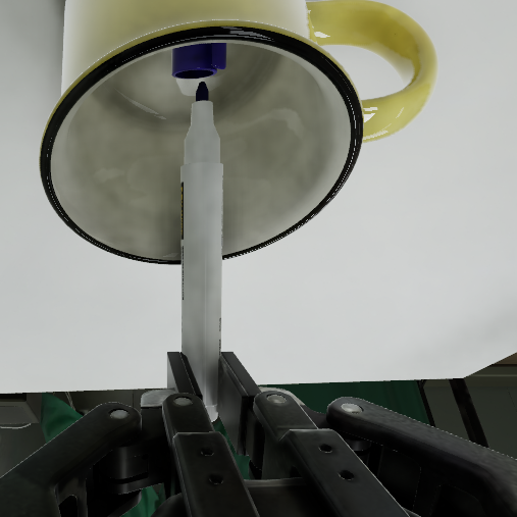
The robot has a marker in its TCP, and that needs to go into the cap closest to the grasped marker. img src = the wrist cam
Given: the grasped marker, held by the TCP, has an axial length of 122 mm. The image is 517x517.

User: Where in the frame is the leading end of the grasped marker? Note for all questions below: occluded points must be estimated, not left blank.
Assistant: (202, 81)

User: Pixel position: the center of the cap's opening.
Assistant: (194, 74)

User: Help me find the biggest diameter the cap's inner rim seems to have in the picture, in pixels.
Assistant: 39 px

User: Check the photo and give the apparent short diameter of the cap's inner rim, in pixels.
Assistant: 8 px

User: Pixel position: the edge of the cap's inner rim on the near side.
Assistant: (194, 69)

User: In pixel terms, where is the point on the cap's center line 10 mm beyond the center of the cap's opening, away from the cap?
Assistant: (193, 105)

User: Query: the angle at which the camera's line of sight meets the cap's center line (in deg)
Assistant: 79°

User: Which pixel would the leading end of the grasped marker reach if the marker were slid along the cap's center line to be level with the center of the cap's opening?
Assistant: (202, 73)

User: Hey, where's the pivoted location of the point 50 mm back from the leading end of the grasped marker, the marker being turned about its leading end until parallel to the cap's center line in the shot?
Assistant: (198, 227)

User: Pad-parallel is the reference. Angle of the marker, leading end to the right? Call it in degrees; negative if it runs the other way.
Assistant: 0

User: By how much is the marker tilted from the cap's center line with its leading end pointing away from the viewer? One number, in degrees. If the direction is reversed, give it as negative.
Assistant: +9

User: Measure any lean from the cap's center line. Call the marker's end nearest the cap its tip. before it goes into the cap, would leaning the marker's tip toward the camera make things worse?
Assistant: no

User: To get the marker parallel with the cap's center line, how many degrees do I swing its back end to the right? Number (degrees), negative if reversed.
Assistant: -1

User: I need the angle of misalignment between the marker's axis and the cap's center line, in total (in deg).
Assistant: 9°
